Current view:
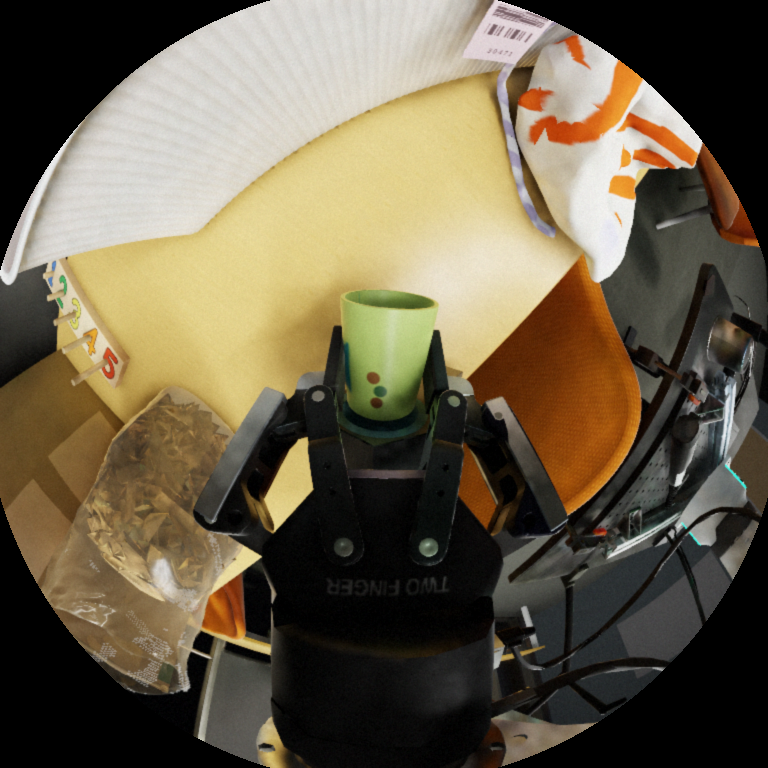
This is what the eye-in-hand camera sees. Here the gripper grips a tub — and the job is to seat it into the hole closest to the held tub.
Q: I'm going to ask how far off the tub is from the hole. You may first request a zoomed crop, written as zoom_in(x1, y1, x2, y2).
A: zoom_in(270, 260, 490, 480)
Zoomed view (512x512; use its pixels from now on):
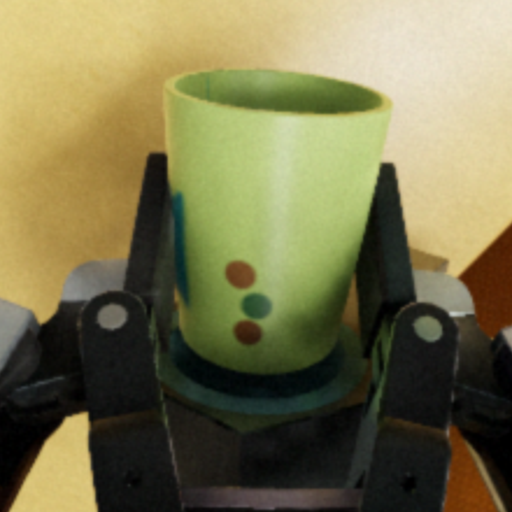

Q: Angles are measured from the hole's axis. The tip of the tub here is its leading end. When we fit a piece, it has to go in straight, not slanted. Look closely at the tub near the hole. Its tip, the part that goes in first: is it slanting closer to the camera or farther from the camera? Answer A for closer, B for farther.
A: B

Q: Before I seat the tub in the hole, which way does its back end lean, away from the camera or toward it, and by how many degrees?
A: Toward the camera, by 3 degrees.

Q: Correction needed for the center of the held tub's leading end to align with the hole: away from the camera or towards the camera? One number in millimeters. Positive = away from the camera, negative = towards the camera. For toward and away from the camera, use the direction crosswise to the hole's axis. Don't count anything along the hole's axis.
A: -2.0

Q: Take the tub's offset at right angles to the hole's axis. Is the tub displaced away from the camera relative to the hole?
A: Yes

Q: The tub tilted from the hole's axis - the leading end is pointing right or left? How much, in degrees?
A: 0°

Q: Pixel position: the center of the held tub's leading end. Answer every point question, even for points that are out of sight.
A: (258, 329)

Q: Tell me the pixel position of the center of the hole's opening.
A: (257, 346)

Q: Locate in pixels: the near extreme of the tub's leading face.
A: (255, 376)

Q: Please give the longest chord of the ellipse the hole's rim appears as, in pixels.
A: 178 px

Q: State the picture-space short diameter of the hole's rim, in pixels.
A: 92 px

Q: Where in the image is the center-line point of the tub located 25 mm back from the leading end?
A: (267, 230)

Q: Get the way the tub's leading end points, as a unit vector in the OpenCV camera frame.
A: [-0.07, 0.87, 0.48]

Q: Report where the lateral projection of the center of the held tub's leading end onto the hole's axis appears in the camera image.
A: (258, 333)

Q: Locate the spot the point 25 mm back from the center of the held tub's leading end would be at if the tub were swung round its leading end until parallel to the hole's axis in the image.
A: (266, 227)

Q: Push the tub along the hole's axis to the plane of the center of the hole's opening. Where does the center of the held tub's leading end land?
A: (257, 342)
